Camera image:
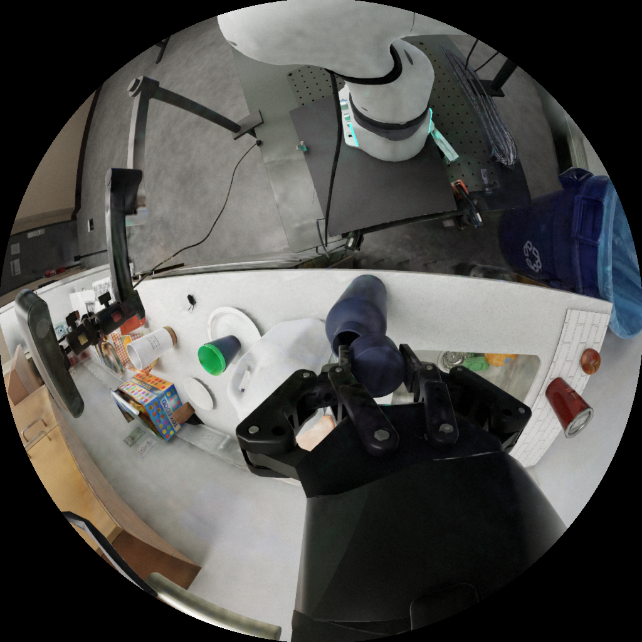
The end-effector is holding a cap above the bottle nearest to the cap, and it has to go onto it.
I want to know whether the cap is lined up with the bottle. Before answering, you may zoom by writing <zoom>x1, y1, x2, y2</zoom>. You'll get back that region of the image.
<zoom>280, 290, 420, 430</zoom>
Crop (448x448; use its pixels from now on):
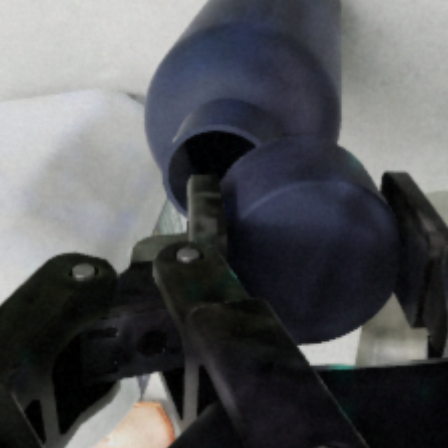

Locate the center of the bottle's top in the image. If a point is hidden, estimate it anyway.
(220, 179)

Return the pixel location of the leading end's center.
(294, 214)

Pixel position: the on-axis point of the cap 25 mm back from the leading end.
(311, 263)

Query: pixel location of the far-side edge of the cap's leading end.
(274, 285)

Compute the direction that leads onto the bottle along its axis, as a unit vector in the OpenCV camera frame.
[0.28, -0.36, 0.89]

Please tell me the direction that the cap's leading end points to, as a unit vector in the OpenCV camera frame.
[0.06, -0.29, 0.96]

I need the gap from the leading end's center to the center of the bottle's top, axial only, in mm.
33.3 mm

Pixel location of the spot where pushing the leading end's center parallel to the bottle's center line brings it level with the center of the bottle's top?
(302, 157)

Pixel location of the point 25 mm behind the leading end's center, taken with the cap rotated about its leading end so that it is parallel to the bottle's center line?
(285, 270)

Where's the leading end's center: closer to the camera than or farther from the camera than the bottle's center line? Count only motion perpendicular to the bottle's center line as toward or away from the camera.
Closer

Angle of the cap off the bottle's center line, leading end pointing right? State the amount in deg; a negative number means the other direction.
-12

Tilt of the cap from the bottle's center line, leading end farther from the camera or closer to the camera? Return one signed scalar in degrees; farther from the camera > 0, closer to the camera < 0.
+7
